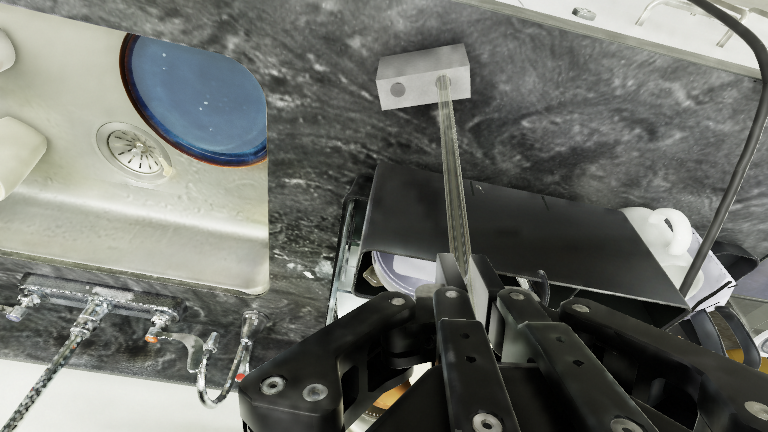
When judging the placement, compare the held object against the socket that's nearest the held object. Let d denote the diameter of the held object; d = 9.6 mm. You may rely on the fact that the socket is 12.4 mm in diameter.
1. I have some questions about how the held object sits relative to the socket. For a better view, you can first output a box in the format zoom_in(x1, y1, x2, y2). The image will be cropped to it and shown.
zoom_in(390, 30, 490, 130)
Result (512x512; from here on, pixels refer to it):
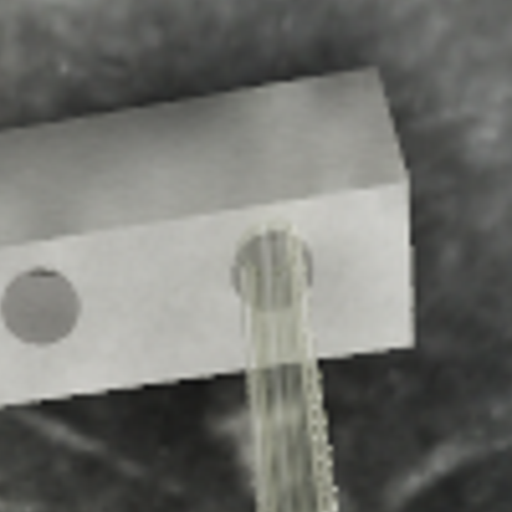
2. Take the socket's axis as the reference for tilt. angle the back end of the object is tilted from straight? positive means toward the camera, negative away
-5°
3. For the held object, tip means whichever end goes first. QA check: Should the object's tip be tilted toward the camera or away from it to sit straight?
The tip should be tilted 5° away from the camera.
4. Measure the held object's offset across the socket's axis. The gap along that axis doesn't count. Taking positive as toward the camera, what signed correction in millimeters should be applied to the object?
-4.7 mm
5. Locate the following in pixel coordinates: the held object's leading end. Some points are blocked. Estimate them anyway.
(269, 246)
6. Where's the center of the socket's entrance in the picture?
(272, 271)
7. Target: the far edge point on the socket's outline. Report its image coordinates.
(277, 310)
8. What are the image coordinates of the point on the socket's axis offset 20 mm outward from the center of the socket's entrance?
(280, 330)
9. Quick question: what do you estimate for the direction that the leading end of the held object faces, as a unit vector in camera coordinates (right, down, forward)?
[0.06, -0.74, 0.67]
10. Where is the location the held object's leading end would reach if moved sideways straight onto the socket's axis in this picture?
(273, 277)
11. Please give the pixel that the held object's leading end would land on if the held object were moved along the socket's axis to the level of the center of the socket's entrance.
(268, 241)
